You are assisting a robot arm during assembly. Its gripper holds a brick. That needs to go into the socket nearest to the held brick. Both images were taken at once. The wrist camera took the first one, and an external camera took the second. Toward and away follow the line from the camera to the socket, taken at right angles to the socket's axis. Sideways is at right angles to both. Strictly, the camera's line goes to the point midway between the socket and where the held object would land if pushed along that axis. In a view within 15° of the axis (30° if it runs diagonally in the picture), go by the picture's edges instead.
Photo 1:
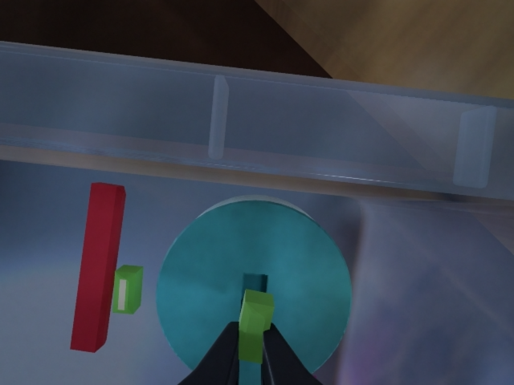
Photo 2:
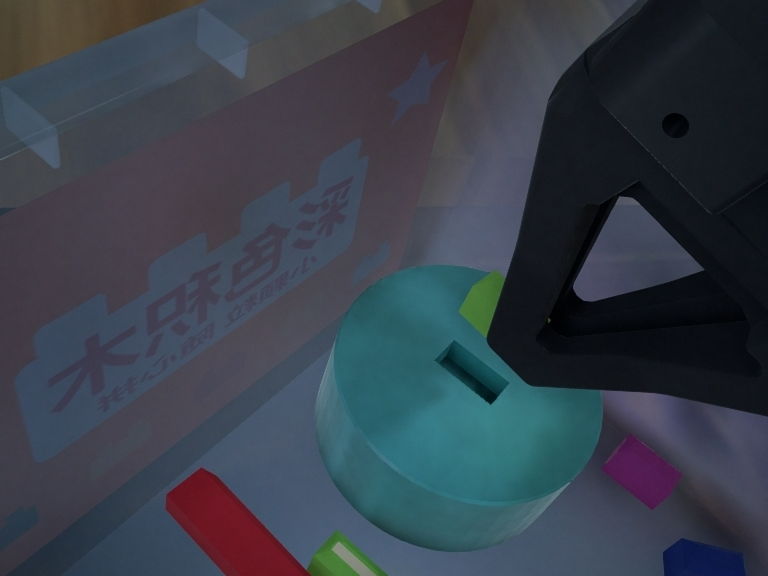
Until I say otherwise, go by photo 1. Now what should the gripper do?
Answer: Turn the brick 7° anticlockwise, as seen from its back end. Then guide it straight in.

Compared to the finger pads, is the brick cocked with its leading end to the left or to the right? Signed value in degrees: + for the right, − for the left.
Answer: 0
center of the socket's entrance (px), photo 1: (254, 298)
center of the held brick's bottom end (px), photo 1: (253, 317)
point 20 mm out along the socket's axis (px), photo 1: (253, 322)
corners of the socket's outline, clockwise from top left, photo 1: (243, 272), (268, 275), (264, 323), (239, 321)
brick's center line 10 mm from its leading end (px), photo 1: (253, 333)
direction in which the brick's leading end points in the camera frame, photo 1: [-0.01, -0.09, 1.00]
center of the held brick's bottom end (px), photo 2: (495, 328)
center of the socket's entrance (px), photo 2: (472, 371)
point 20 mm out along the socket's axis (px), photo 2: (500, 323)
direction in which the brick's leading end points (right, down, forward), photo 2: [-0.25, 0.60, 0.76]
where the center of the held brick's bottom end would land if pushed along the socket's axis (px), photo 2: (470, 370)
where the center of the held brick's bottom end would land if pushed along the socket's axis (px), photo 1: (253, 297)
